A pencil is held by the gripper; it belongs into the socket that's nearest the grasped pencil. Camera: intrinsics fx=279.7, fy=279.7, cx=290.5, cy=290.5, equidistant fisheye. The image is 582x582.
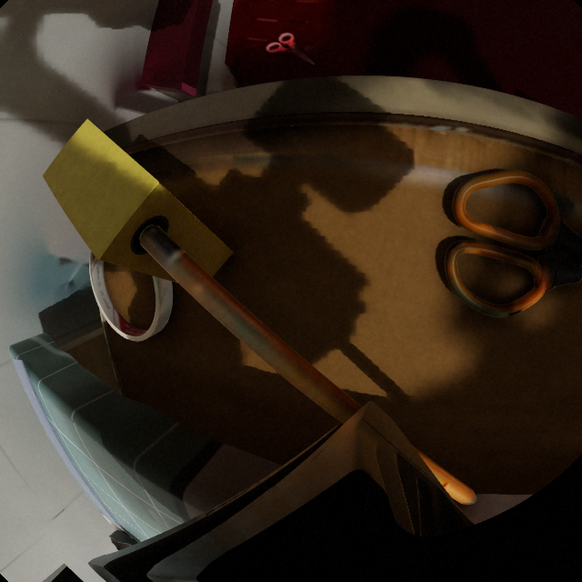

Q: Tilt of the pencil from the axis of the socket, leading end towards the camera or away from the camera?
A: Towards
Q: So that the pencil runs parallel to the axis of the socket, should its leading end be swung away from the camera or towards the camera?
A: Away
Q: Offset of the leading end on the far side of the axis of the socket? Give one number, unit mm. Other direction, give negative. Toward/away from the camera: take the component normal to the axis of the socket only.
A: -4.8
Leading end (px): (146, 232)
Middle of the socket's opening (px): (150, 235)
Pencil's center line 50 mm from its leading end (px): (274, 351)
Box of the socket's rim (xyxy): [133, 218, 166, 252]
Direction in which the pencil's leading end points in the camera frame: [-0.75, -0.67, -0.04]
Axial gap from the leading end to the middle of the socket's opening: 1.5 mm
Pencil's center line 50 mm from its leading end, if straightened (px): (274, 354)
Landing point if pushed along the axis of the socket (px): (143, 229)
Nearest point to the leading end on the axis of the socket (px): (152, 238)
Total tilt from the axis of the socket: 8°
